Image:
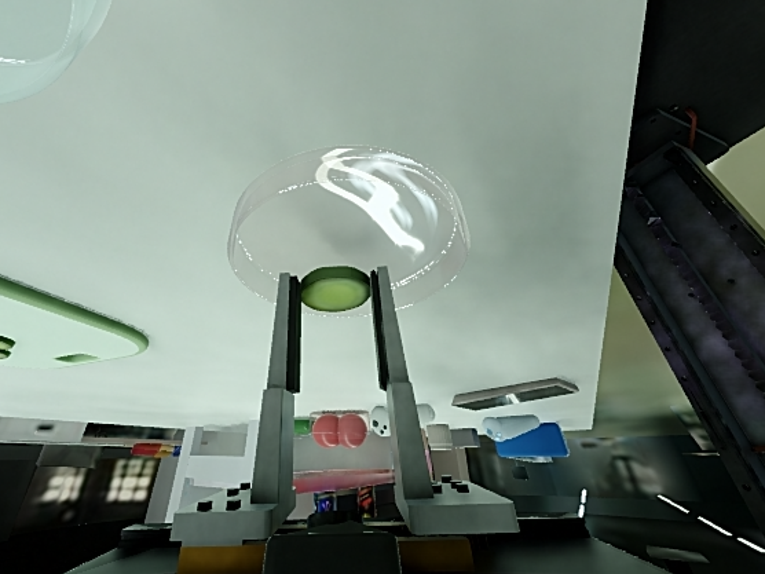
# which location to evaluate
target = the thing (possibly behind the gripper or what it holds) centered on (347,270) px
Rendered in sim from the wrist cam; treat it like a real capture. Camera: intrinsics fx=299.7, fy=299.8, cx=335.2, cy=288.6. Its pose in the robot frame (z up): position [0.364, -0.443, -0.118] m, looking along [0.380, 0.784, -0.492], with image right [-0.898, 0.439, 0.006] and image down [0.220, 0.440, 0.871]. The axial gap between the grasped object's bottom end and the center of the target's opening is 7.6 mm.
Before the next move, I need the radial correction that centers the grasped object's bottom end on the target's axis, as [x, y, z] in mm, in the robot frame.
[-5.4, 1.6, 0.0]

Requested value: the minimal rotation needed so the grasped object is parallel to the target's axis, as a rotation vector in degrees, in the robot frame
[-1, 2, 0]

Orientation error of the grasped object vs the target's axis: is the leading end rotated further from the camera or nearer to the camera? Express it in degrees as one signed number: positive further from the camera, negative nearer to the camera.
+2

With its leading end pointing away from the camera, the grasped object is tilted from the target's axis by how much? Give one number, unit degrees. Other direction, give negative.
+2

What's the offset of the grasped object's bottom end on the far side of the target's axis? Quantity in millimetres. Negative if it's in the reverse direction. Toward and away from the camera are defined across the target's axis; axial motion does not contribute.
+0.8

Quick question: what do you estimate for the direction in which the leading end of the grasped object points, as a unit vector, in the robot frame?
[0.04, 0.02, -1.00]

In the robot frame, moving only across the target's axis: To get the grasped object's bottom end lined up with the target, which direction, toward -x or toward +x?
-x

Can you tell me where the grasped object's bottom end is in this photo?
(335, 286)

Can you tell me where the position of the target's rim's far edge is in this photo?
(346, 316)

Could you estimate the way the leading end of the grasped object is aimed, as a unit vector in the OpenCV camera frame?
[-0.03, -0.85, 0.52]

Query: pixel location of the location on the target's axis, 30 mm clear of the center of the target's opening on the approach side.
(349, 332)

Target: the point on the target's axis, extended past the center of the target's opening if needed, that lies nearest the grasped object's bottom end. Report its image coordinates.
(347, 284)

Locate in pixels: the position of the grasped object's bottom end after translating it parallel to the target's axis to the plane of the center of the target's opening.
(335, 271)
